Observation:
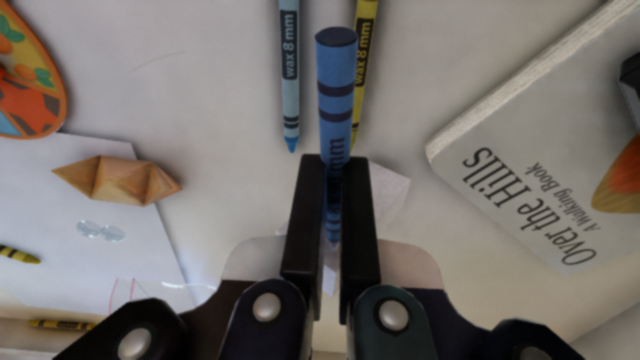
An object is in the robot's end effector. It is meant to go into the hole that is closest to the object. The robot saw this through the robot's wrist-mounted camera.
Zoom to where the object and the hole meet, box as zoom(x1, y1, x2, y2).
zoom(300, 190, 400, 290)
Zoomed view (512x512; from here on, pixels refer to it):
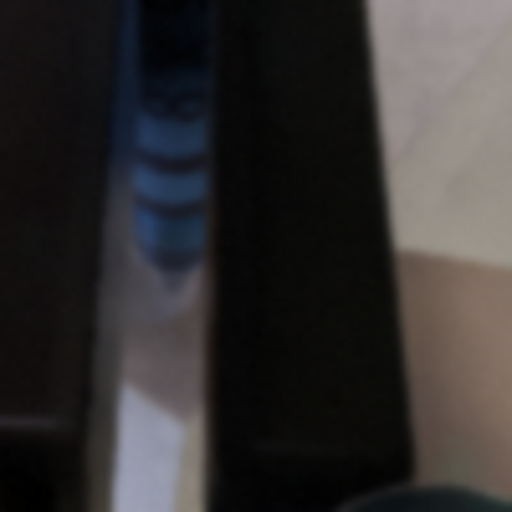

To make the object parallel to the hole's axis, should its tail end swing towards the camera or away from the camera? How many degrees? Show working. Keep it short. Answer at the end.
Leading end at (173, 280)
30 mm back along its center line: (176, 80)
If it were straight, that would be at (205, 20)
The difference has a component of 57.6 px towards the camera
At about 10.53 px/mm, that's 57.6 / 10.53 = 5.5 mm
Its tail end leans asin(5.5 / 30) = 11° that way, so its leading end points away from the camera
Final answer: away, 11°

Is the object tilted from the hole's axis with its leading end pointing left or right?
right

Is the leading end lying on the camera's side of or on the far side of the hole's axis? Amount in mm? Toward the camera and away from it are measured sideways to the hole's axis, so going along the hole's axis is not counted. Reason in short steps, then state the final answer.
Leading end at (173, 280), hole at (145, 275)
Gap along the axis ≈ 0.2 mm
Pushed straight in, it lands at (173, 282)
Its miss has a component of 2.8 px towards the camera
Scale that way ≈ 10.04 px/mm
Offset = 2.8 / 10.04 = 0.3 mm
Final answer: camera's side, 0.3 mm
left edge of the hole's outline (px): (91, 268)
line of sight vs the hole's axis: 36°
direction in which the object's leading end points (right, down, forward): [0.03, 0.62, 0.78]
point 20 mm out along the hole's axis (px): (162, 113)
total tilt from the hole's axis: 11°
